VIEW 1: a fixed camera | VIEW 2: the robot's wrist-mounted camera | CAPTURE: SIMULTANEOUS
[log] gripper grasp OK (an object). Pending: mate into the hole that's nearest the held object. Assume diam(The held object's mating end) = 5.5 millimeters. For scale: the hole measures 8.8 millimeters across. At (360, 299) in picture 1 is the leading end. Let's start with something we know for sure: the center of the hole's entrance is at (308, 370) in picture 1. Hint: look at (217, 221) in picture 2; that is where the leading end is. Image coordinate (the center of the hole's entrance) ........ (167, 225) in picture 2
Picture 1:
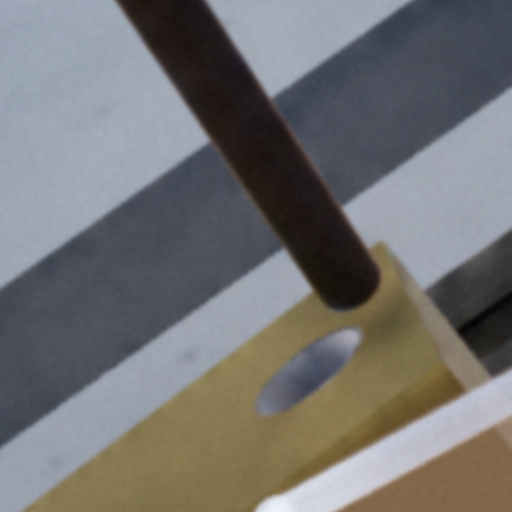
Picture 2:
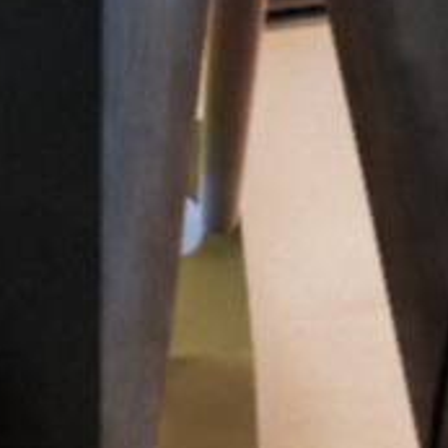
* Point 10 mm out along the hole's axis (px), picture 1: (226, 267)
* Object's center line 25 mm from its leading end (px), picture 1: (175, 22)
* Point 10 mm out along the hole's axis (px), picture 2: (162, 184)
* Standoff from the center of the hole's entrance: 2.4 mm
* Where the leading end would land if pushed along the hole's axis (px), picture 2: (218, 230)
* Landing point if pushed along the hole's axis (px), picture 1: (380, 324)
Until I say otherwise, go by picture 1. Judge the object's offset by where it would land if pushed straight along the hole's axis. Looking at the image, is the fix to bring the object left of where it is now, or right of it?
The fix is to bring it left.
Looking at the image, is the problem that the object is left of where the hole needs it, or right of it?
It's right of it.
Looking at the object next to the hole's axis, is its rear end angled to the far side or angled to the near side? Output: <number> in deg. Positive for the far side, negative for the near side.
-2
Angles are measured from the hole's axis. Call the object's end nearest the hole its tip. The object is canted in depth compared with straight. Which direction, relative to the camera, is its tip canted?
Away from the camera
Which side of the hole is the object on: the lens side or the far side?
the lens side
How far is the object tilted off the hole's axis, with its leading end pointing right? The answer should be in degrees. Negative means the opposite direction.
-4
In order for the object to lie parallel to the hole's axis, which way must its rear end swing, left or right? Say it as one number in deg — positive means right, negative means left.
-4
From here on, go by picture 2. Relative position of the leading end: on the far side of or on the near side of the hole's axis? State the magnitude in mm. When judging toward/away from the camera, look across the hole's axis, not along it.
Near side, 1.4 mm
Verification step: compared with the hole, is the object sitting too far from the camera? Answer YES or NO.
NO
